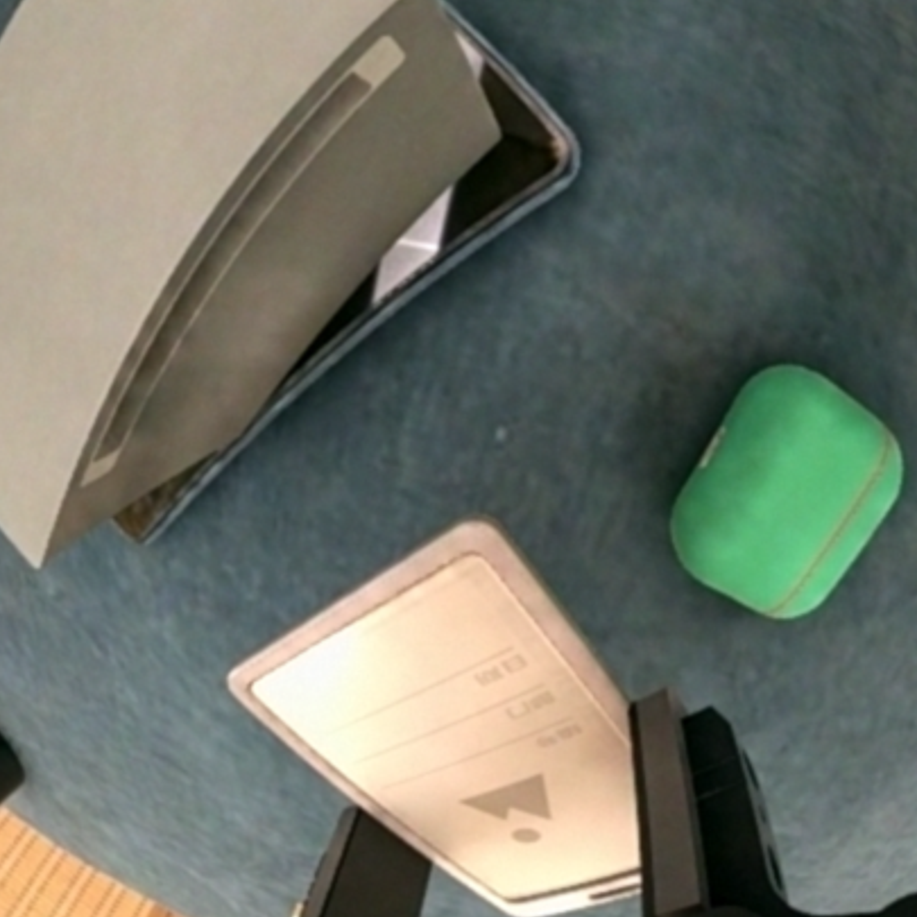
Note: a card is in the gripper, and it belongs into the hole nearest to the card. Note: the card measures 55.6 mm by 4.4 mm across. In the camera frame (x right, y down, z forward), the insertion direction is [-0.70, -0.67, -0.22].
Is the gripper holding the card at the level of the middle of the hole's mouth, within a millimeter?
No
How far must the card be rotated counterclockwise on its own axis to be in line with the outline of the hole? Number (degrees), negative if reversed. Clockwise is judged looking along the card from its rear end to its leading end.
1
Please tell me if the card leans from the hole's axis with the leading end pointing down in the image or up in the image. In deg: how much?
Up, 6 deg
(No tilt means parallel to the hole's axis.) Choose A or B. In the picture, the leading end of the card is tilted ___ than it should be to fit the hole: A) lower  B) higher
B
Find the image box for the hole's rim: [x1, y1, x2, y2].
[90, 68, 374, 464]
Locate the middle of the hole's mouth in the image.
(198, 286)
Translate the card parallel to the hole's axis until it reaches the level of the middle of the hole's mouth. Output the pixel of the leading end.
(140, 429)
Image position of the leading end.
(326, 607)
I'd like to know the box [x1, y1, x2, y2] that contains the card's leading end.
[221, 504, 478, 681]
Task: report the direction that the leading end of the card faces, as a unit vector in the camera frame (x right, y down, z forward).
[-0.61, -0.73, -0.31]
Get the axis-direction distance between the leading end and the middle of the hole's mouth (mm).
38.1 mm
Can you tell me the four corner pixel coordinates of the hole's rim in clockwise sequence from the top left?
(353, 68), (374, 86), (119, 449), (90, 464)
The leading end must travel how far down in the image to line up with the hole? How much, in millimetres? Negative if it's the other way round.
-17.8
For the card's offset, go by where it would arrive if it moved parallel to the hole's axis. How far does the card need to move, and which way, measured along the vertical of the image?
17.8 mm toward the top
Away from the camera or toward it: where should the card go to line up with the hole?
Toward it
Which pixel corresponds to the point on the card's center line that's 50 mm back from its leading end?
(520, 800)
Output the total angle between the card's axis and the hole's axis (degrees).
8 deg
